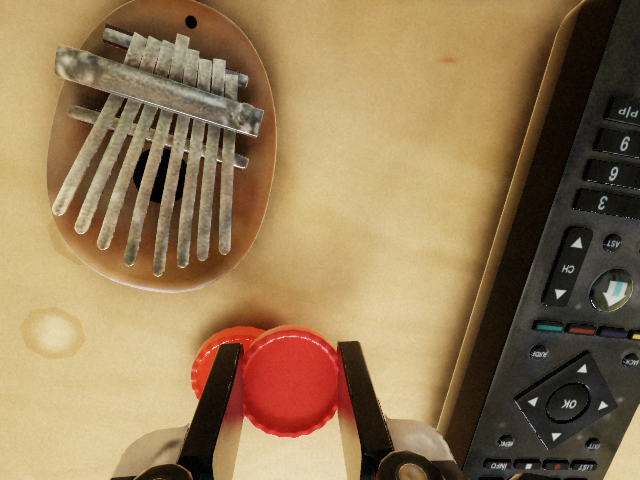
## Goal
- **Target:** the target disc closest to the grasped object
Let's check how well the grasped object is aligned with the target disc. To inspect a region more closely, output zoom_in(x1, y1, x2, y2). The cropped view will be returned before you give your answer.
zoom_in(140, 130, 490, 480)
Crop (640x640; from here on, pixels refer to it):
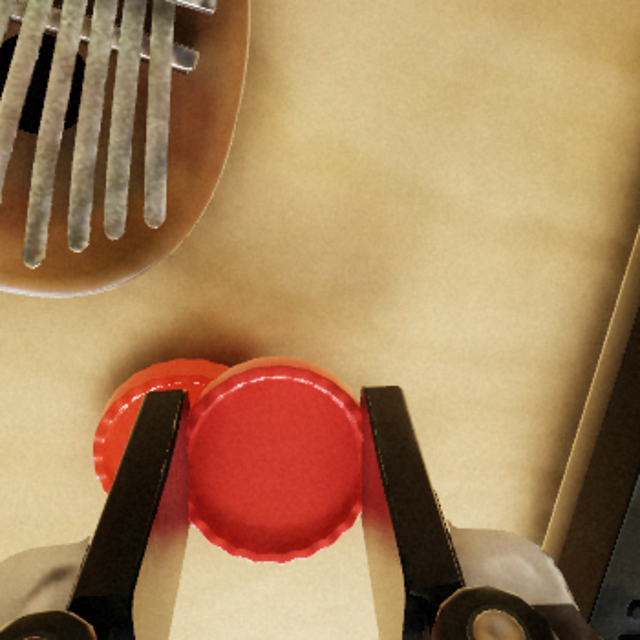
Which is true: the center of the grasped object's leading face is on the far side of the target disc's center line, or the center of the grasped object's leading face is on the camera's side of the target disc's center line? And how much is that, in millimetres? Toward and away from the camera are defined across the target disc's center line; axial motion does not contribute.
Camera's side, 7 mm
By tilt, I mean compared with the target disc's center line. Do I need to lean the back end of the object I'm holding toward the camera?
No.
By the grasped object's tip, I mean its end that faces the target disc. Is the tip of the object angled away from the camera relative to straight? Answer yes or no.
yes
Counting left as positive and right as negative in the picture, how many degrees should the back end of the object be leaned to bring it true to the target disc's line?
-4°
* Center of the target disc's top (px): (184, 454)
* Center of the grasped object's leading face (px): (276, 449)
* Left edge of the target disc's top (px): (90, 454)
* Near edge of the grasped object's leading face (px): (283, 355)
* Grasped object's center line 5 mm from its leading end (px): (276, 463)
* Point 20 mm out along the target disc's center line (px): (169, 545)
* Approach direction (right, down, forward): [-0.12, -0.27, 0.96]
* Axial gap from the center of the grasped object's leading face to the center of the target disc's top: 7 mm
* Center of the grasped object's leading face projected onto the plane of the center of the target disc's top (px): (275, 422)
